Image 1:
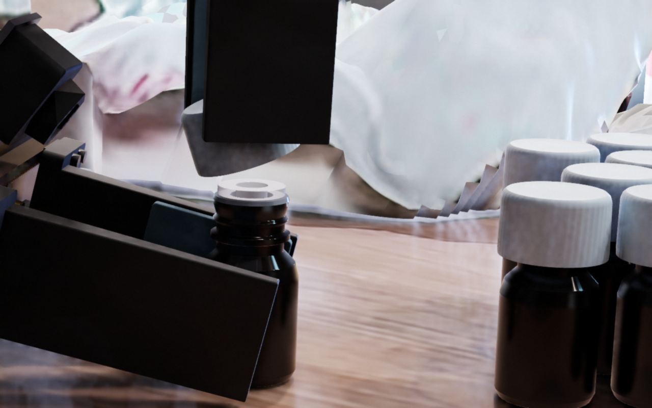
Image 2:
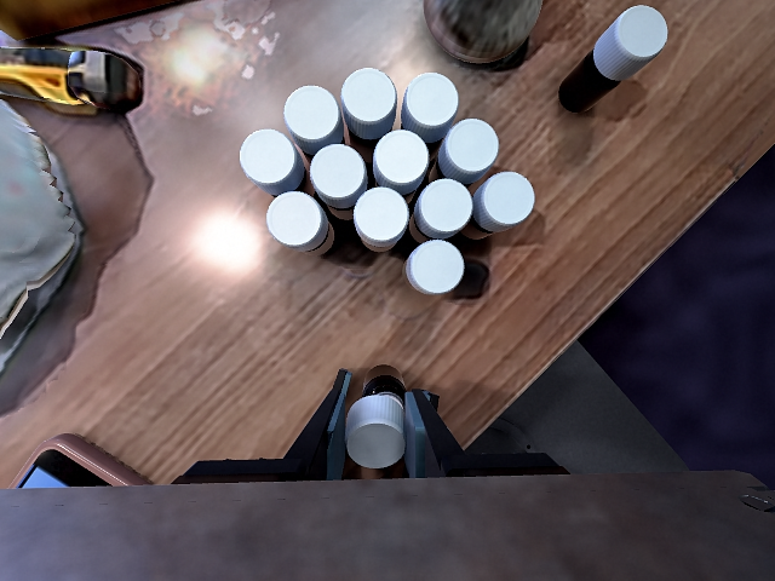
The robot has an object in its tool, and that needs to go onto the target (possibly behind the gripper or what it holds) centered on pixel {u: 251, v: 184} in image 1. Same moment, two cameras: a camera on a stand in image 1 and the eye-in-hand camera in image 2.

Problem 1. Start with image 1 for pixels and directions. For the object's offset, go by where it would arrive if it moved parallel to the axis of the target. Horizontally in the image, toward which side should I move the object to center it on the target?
The right.

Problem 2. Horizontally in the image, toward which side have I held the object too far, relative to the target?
The left.

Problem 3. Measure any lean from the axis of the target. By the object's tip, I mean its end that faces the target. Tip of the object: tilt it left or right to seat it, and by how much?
Left by 19°

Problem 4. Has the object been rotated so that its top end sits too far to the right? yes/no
no

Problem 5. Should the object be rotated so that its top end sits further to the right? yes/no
yes

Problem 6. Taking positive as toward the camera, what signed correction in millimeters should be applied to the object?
+4.9 mm

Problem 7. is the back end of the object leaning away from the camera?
no

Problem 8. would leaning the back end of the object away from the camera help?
yes
